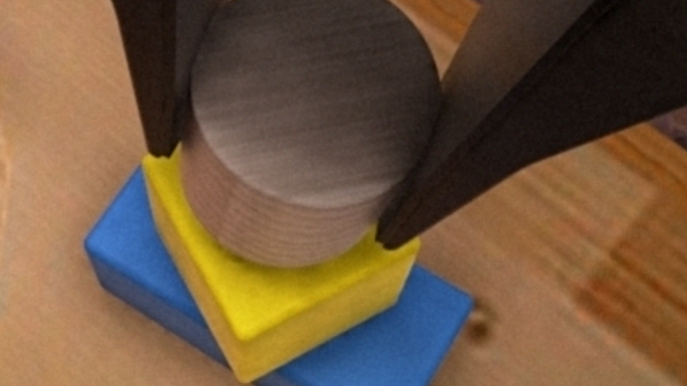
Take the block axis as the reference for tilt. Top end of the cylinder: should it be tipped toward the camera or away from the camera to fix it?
away

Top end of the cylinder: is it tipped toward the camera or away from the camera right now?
toward

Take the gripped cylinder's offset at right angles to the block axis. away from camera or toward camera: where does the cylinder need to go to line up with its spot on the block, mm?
toward camera, 2.8 mm

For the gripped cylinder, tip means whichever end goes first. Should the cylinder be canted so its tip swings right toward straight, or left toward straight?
Right

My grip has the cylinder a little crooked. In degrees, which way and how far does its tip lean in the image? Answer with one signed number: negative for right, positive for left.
6°
